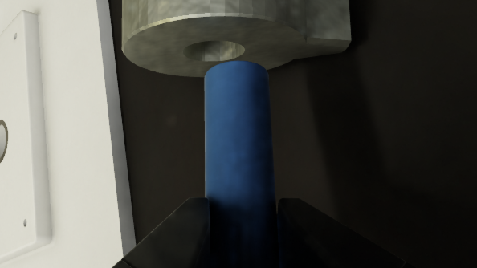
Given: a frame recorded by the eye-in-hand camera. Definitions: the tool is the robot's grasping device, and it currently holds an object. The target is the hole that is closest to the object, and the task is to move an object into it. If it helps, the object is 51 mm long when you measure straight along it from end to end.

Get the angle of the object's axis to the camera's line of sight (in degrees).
60.4
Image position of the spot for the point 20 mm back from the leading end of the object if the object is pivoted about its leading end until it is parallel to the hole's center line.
(238, 159)
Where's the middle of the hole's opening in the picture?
(213, 51)
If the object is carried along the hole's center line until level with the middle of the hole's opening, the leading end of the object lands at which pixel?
(235, 40)
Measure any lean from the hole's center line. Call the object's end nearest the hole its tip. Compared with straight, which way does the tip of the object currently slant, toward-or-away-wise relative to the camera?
Away from the camera
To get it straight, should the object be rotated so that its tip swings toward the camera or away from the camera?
Toward the camera
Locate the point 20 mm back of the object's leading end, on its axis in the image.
(238, 154)
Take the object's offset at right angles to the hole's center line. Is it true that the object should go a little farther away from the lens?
Yes
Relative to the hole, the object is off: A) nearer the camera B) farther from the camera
A
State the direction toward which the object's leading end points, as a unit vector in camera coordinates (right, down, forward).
[0.01, -0.93, 0.37]
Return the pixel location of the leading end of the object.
(236, 73)
